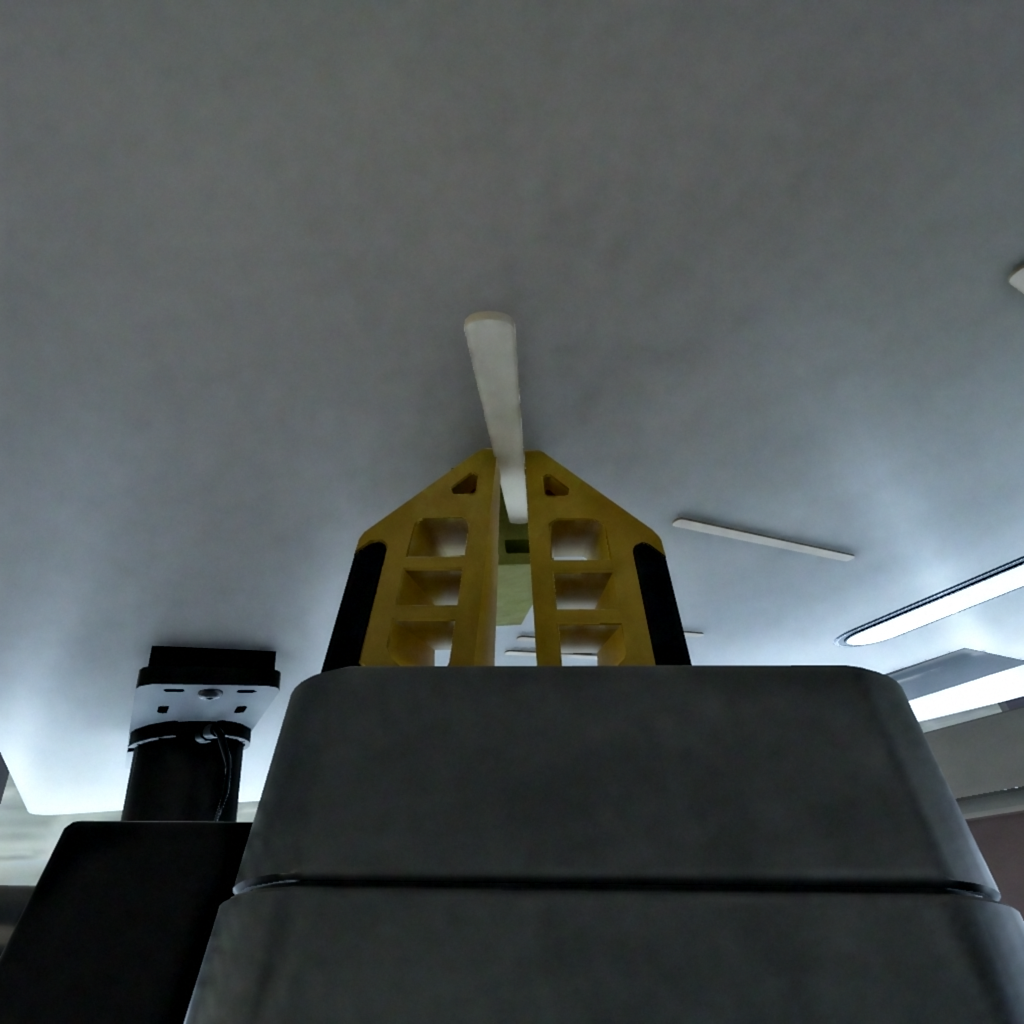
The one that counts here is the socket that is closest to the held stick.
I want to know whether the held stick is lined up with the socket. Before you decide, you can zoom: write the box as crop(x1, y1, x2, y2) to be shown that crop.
crop(460, 440, 590, 570)
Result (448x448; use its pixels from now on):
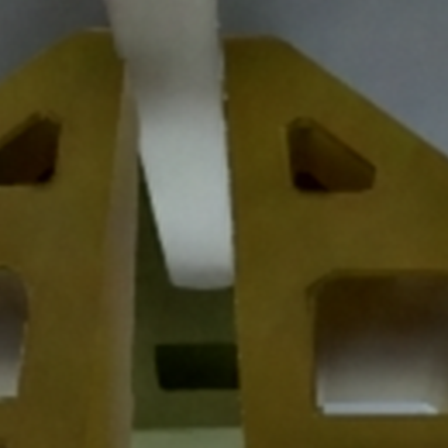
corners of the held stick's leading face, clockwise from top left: [176, 276], [230, 276], [230, 288], [176, 288]
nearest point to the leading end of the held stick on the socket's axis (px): [213, 352]

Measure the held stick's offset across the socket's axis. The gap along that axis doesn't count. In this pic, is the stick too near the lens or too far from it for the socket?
Too far

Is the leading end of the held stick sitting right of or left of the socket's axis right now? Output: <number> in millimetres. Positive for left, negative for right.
4

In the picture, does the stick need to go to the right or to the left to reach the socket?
It needs to go to the right.

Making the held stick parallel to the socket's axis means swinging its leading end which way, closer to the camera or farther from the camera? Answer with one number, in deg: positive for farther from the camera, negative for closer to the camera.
-26

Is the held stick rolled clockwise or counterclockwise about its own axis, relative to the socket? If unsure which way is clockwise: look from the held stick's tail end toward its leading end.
clockwise

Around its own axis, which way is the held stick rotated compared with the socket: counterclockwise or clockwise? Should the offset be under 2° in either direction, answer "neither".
clockwise
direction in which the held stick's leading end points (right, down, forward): [0.04, 0.20, 0.98]
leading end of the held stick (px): [203, 282]
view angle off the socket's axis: 33°
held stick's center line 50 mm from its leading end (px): [186, 167]
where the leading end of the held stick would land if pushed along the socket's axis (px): [197, 297]
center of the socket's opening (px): [207, 366]

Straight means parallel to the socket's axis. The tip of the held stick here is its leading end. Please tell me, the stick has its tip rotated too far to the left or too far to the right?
Too far to the right.

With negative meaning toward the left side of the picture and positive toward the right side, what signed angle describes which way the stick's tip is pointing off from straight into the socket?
+5°
